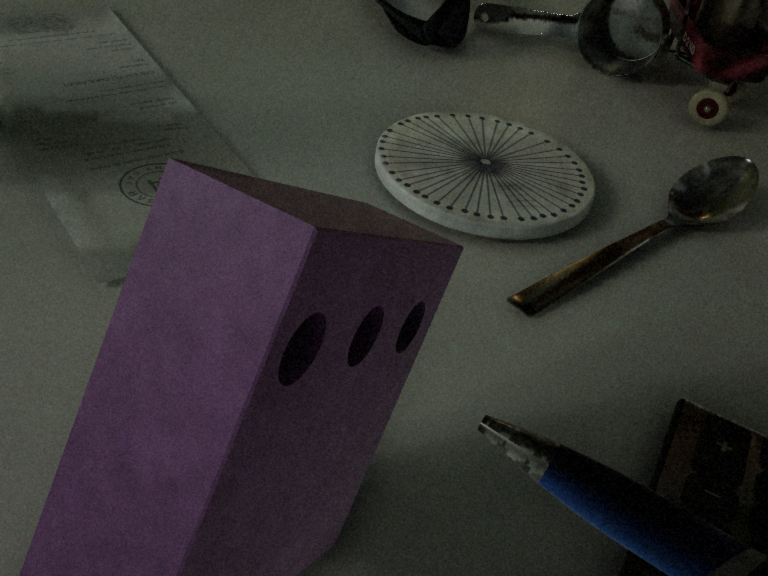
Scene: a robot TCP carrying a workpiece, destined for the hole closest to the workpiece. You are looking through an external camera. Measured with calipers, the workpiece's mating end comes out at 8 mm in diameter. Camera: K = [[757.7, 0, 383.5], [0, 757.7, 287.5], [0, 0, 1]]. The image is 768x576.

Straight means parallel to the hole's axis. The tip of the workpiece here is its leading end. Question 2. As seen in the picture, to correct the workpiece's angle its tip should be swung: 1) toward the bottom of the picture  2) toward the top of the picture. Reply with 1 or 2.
1

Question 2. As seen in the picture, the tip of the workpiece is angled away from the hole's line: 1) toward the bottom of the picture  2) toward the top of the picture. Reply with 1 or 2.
2

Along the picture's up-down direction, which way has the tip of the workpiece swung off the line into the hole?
Upward

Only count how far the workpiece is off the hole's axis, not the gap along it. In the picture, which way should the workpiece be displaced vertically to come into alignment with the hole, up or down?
Up

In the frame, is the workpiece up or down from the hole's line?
It's down from the line in the frame.

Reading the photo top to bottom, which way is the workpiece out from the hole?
Toward the bottom

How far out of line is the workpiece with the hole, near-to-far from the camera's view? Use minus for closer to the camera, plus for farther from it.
+4.5 mm

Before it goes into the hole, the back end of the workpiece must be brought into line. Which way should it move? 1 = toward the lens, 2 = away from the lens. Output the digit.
1
